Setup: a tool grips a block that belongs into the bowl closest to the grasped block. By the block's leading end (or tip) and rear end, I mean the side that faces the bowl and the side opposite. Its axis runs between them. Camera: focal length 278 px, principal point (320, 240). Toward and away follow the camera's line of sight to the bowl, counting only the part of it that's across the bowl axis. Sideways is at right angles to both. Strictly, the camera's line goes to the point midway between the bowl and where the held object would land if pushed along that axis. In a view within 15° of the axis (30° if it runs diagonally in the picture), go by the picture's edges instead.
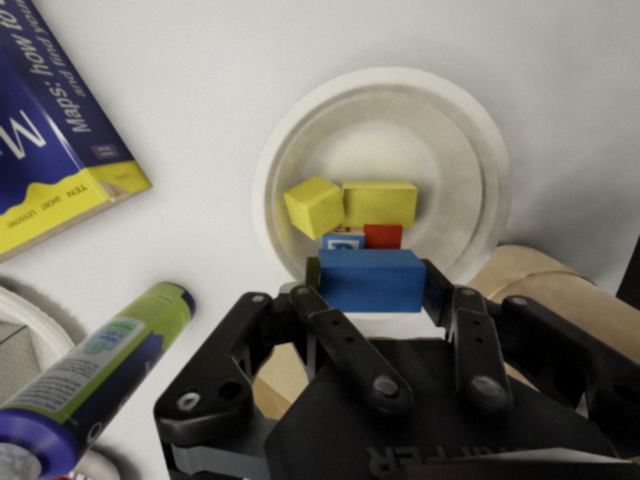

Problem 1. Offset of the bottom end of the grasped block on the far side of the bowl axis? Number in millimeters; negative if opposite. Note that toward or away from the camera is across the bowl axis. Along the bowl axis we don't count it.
32
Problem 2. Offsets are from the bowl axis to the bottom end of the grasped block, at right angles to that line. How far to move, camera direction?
32 mm toward the camera.
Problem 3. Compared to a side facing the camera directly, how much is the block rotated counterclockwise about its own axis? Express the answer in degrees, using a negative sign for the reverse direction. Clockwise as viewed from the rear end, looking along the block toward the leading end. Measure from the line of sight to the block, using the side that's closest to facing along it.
-21
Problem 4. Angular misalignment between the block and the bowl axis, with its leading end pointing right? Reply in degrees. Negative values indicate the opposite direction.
-4
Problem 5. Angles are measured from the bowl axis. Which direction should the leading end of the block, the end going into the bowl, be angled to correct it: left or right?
right
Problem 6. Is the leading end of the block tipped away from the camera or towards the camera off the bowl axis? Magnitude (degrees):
Away, 1°
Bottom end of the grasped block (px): (363, 269)
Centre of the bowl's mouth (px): (377, 213)
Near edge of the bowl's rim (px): (340, 93)
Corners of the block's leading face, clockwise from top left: (318, 248), (411, 248), (406, 288), (318, 288)
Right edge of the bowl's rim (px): (496, 173)
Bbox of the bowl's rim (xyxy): [264, 84, 497, 310]
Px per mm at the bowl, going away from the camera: 1.6
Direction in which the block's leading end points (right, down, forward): [0.00, -0.32, 0.95]
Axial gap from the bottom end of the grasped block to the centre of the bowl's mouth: 3 mm
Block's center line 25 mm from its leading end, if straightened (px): (367, 289)
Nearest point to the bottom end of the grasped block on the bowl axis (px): (378, 214)
